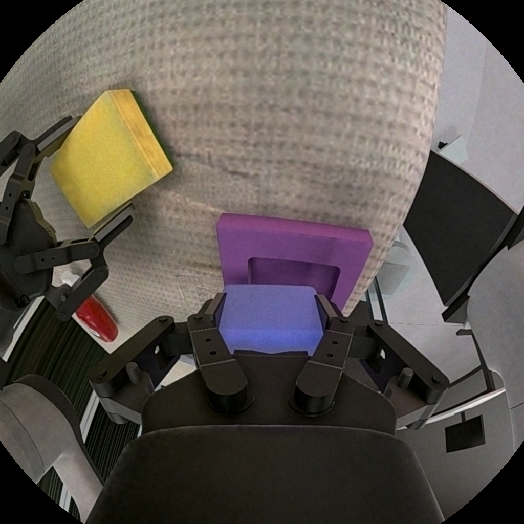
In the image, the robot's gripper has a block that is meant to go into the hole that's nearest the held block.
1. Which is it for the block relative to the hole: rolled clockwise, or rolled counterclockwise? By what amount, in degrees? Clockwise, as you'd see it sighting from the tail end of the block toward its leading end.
Counterclockwise, 2°
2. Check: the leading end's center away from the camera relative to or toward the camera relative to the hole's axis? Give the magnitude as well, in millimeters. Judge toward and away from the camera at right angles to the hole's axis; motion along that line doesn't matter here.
Away, 12.3 mm
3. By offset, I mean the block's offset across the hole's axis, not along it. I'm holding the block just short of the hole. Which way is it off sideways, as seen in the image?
Left.
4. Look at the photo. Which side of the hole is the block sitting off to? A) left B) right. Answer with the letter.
A
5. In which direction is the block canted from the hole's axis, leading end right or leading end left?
Left
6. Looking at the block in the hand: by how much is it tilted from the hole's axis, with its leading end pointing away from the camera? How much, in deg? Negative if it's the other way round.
11
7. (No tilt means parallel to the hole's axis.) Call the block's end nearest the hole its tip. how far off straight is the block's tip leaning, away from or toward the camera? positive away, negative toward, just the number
+11°
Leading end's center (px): [269, 316]
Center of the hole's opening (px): [290, 292]
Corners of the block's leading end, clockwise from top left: [224, 281], [316, 284], [304, 341], [231, 339]
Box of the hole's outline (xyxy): [247, 255, 344, 319]
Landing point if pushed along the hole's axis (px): [271, 298]
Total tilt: 13°
